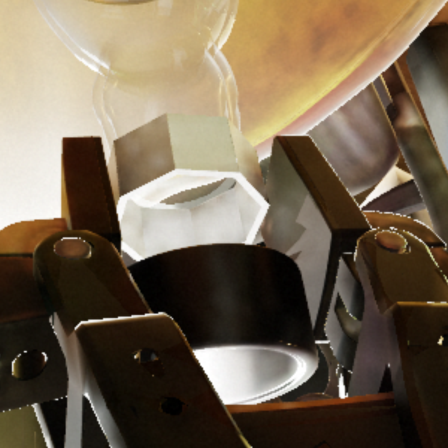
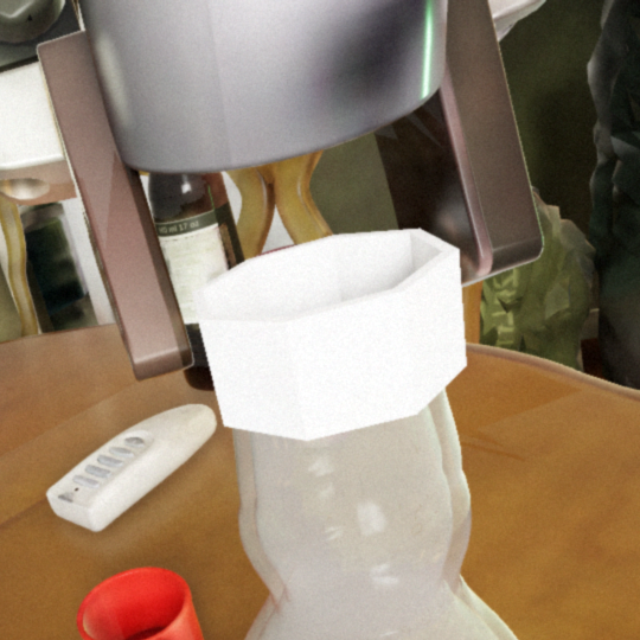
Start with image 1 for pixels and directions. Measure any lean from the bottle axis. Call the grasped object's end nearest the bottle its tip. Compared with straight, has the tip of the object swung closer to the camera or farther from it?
closer
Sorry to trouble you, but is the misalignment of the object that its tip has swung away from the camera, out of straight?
No
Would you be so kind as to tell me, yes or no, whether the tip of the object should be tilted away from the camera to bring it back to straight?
Yes
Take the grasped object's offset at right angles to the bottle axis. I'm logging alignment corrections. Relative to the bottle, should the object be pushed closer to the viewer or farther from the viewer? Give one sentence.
It should be pushed farther from the viewer.
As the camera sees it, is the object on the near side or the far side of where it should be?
the near side
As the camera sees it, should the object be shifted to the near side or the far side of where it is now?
the far side
